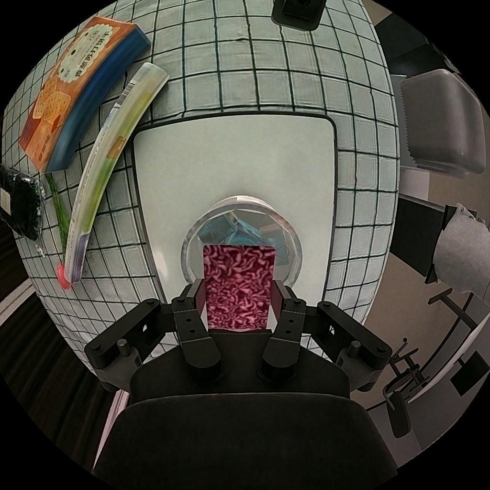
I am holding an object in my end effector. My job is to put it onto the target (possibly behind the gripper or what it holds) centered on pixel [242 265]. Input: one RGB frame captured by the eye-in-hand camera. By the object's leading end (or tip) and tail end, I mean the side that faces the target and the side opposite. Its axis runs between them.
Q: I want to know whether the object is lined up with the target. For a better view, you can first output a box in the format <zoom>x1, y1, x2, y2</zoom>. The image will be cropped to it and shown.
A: <zoom>120, 130, 370, 380</zoom>
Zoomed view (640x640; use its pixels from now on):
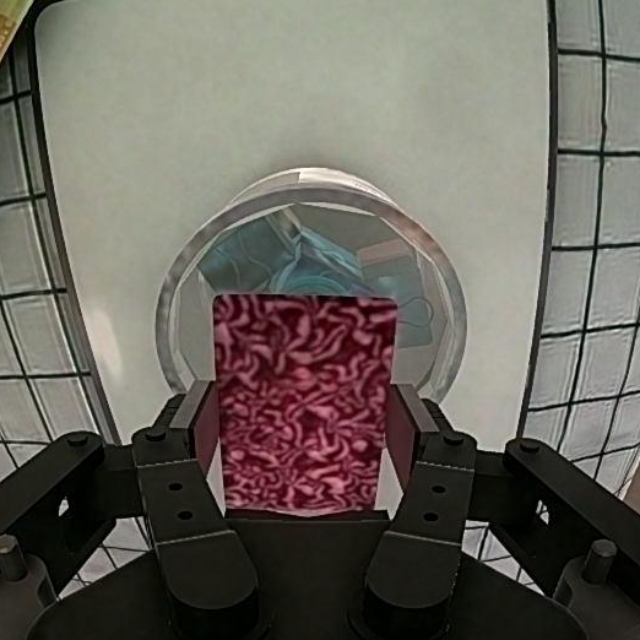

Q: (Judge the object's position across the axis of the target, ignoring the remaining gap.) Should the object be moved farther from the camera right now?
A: No

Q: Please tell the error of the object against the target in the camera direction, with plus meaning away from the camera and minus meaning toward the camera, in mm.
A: +24 mm

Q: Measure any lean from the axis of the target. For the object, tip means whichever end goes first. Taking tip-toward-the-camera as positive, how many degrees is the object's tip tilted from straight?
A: -5 degrees

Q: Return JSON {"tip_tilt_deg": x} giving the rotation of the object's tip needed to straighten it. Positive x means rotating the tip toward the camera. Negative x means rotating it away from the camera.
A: {"tip_tilt_deg": 5}
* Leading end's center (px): (300, 417)
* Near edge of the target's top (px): (308, 186)
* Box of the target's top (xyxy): [157, 186, 467, 466]
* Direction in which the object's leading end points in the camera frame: [-0.04, -0.30, 0.95]
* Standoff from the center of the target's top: 4 mm
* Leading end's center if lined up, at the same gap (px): (312, 354)
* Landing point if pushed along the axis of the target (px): (300, 409)
